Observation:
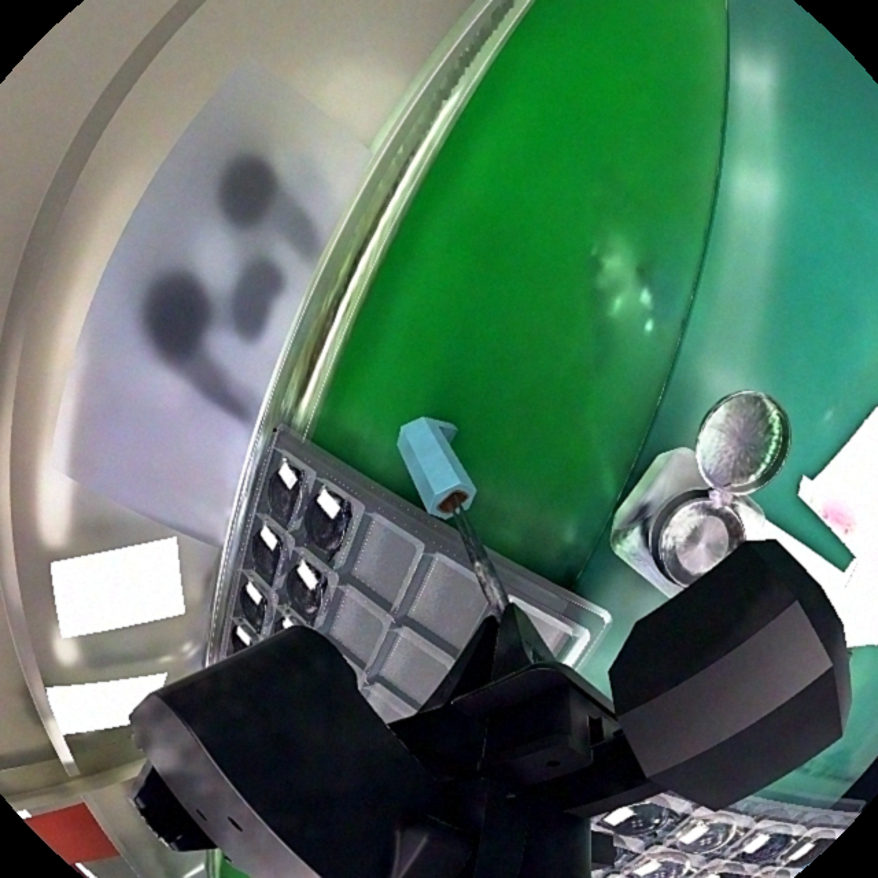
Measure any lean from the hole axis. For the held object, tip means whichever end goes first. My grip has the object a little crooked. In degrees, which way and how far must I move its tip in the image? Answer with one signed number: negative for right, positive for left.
3°
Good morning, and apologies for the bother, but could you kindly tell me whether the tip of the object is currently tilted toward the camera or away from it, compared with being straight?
Toward
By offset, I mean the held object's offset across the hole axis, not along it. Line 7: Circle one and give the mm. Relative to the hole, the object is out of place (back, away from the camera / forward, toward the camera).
Forward, toward the camera, 4 mm
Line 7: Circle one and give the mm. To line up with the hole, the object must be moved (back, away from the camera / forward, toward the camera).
Back, away from the camera, 4 mm
